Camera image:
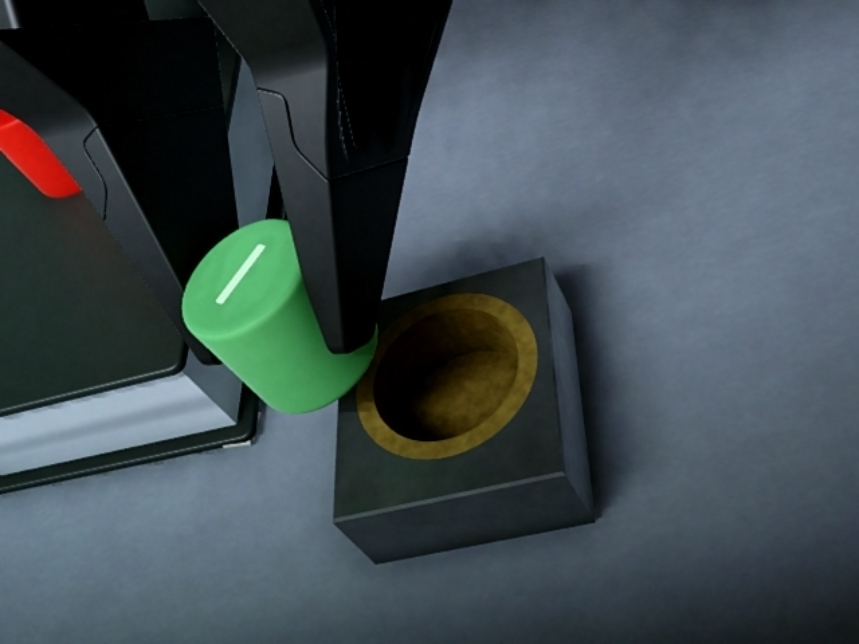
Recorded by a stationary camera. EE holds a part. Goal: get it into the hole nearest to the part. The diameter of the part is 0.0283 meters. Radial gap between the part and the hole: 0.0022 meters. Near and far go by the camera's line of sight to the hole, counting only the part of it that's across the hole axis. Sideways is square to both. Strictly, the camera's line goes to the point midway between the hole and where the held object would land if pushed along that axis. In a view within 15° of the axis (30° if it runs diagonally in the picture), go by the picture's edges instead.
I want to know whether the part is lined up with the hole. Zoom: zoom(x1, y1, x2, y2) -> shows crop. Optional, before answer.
zoom(130, 124, 650, 644)
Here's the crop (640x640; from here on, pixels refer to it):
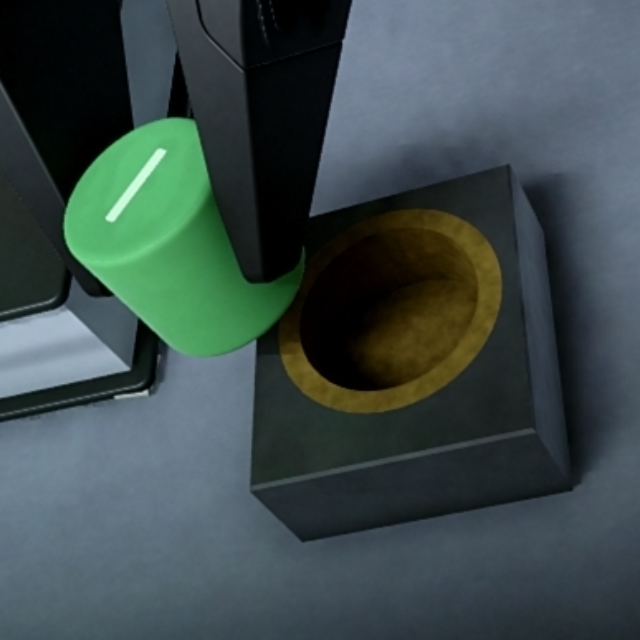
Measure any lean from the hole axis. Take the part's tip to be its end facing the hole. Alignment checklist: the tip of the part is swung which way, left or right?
right
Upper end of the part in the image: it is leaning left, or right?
left
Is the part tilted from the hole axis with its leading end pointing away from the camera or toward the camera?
toward
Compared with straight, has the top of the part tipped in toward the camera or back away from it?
It has tipped 5 degrees back away from the camera.
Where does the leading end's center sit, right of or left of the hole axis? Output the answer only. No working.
left
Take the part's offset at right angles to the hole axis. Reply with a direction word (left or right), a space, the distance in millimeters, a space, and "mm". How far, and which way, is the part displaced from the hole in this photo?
left 18.5 mm
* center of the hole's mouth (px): [387, 306]
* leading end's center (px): [233, 287]
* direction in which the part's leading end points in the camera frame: [0.46, 0.57, 0.68]
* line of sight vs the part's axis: 49°
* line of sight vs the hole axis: 40°
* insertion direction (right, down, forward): [0.38, 0.56, 0.74]
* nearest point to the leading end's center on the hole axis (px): [353, 257]
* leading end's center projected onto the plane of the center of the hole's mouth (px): [272, 333]
